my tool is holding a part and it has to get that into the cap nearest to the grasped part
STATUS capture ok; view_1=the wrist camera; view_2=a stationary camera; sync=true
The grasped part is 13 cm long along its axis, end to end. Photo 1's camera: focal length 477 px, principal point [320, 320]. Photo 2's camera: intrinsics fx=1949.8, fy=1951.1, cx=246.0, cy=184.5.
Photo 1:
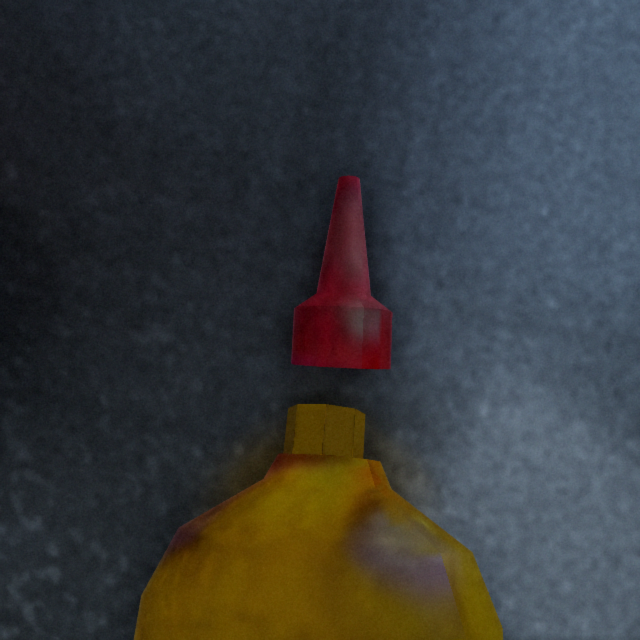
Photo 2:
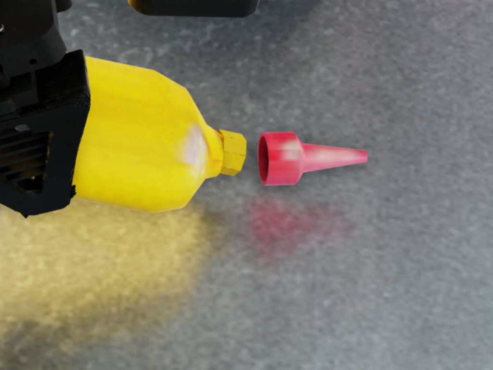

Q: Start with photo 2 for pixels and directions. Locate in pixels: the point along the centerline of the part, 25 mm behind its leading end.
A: [174, 141]
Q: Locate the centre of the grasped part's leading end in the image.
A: [237, 155]
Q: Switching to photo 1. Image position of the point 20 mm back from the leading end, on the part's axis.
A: [318, 519]
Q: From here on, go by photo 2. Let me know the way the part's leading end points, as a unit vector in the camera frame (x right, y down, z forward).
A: [0.90, 0.18, 0.40]
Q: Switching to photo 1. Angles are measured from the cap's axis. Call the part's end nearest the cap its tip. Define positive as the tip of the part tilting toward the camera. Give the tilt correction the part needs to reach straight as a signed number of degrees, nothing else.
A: 18
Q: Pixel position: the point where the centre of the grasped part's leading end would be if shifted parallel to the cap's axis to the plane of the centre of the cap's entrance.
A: [329, 364]
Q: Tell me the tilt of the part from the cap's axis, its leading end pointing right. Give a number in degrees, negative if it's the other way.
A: 0
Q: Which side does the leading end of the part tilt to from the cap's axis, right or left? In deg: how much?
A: 0°
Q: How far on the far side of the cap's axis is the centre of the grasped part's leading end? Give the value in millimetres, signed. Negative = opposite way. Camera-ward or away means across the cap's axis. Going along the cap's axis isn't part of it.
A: 0.0
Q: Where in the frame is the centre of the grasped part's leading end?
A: [326, 411]
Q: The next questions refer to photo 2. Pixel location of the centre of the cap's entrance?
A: [263, 158]
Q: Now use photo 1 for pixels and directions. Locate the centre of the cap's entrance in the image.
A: [340, 365]
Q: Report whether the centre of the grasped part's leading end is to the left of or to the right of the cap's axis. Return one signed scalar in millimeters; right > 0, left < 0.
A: -2.2
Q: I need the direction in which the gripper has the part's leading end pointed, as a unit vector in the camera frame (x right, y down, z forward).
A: [0.08, -0.93, 0.35]
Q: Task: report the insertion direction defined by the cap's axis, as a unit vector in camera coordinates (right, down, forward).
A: [0.07, -1.00, 0.05]
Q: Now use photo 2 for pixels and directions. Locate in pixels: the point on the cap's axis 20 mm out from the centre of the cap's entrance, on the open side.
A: [209, 160]
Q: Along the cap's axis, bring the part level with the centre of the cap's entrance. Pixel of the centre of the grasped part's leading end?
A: [262, 154]
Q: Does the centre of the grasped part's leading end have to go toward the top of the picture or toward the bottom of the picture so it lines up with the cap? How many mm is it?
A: 1.6 mm down
